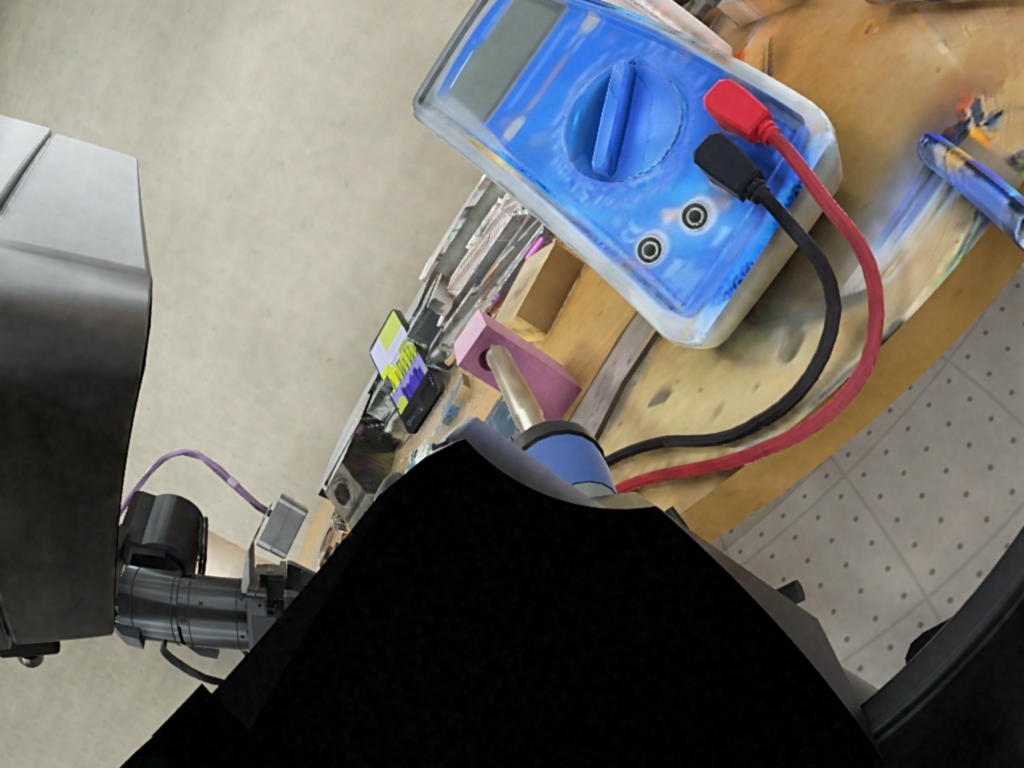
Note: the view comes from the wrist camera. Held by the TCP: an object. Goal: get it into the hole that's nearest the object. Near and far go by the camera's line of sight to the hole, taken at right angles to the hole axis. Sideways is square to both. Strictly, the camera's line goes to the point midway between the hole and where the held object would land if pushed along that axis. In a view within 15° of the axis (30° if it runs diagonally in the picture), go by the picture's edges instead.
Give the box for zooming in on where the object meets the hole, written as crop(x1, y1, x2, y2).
crop(420, 280, 520, 380)
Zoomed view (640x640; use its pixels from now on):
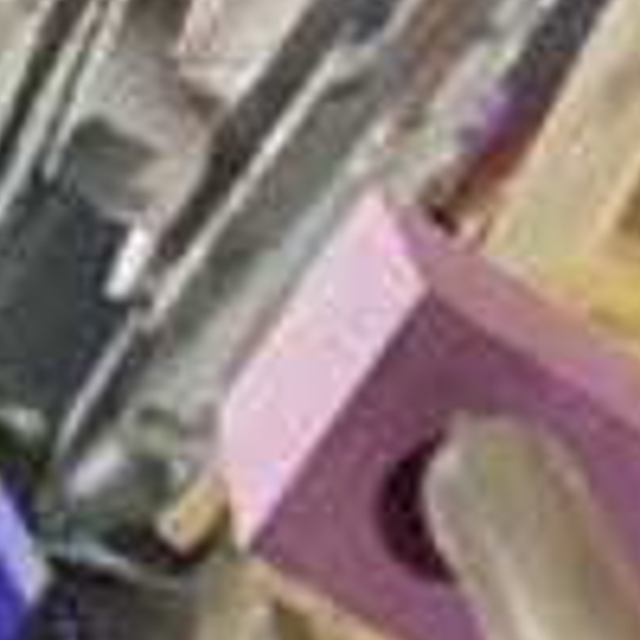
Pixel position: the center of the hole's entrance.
(451, 509)
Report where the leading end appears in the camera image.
(459, 412)
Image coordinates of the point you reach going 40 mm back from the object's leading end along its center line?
(565, 623)
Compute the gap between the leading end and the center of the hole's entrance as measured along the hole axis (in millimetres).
3 mm
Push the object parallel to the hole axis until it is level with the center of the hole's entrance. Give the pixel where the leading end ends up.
(455, 403)
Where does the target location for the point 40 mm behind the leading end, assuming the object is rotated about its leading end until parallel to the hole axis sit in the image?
(539, 589)
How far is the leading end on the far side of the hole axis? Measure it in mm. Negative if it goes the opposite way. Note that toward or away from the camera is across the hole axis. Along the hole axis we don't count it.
-7
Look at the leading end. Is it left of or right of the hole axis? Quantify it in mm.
Right, 3 mm
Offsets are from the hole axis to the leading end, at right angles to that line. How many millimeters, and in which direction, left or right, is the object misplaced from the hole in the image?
3 mm, right
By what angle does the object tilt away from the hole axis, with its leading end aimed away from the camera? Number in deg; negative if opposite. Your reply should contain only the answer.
-4
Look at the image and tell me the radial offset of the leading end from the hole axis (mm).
8 mm
